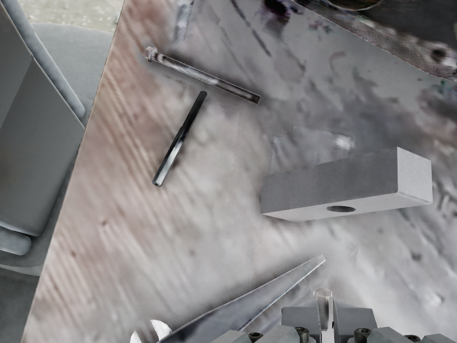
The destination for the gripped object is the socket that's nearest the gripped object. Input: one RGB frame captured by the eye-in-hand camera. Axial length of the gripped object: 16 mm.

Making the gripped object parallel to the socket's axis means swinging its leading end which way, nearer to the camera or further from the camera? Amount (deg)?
1 degree further
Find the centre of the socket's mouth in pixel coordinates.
(340, 209)
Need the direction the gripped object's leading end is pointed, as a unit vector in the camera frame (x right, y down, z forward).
[0.04, -0.93, 0.36]
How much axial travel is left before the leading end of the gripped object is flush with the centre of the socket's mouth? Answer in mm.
33 mm
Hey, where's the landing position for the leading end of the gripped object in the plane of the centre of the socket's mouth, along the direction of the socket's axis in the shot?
(325, 207)
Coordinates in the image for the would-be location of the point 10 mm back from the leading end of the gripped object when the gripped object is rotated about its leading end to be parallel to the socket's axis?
(321, 314)
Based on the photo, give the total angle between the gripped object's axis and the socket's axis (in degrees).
2
